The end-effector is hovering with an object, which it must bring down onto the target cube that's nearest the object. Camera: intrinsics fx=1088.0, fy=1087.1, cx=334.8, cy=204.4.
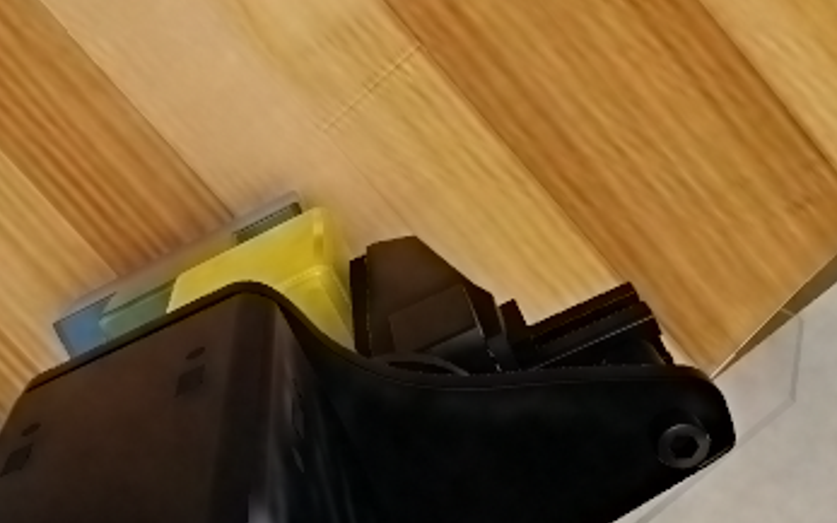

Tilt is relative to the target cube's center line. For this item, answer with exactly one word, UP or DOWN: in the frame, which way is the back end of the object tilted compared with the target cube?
DOWN

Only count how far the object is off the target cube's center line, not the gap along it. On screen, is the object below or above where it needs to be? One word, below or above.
above

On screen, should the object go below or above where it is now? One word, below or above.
below

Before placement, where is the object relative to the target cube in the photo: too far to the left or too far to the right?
It's too far to the right.
